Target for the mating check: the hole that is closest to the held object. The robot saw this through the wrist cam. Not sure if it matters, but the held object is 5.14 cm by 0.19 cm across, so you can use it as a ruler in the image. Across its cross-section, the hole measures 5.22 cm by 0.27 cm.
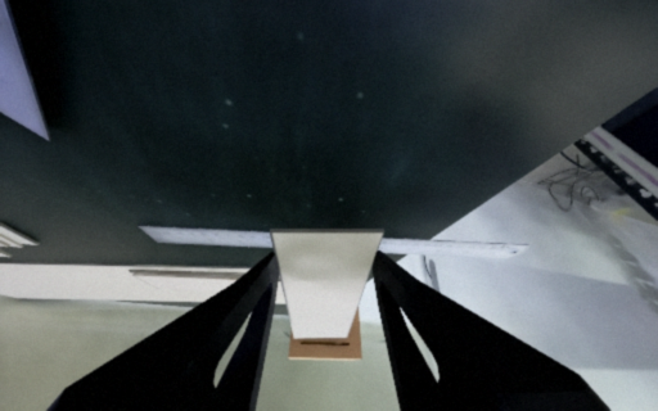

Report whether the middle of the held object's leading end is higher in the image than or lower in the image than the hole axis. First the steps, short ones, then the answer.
Leading end at x=320, y=337, hole at x=325, y=343
Gap along the axis ≈ 31.1 mm
Pushed straight in, it lands at x=318, y=340
Its miss has a component of 2.7 px toward the top of the picture
Scale that way ≈ 1.09 px/mm
Offset = 2.7 / 1.09 = 2.5 mm
Answer: Higher
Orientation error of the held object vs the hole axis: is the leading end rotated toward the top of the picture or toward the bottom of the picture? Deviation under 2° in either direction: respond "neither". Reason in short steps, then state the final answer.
Leading end at x=320, y=337
50 mm back along its center line: x=321, y=318
If it were straight, that would be at x=325, y=329
The difference has a component of 10.9 px toward the top of the picture
At about 1.42 px/mm, that's 10.9 / 1.42 = 7.7 mm
Its tail end leans asin(7.7 / 50) = 9° that way, so its leading end points toward the bottom of the picture
Answer: Down
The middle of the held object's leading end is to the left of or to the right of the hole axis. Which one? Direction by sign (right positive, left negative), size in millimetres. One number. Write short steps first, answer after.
Leading end at x=320, y=337, hole at x=325, y=343
Gap along the axis ≈ 31.1 mm
Pushed straight in, it lands at x=318, y=340
Its miss has a component of 6.9 px left
Scale that way ≈ 0.92 px/mm
Offset = 6.9 / 0.92 = 7.5 mm
Answer: -7.5
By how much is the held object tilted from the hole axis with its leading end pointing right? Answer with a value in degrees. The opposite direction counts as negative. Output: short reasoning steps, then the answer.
Leading end at x=320, y=337
50 mm back along its center line: x=321, y=318
If it were straight, that would be at x=325, y=329
The difference has a component of 3.8 px left
At about 1.25 px/mm, that's 3.8 / 1.25 = 3.0 mm
Its tail end leans asin(3.0 / 50) = 3° that way, so its leading end points right
Answer: 3
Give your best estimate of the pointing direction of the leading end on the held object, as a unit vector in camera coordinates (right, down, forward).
[-0.05, 0.72, 0.69]
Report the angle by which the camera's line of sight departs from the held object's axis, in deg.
15°
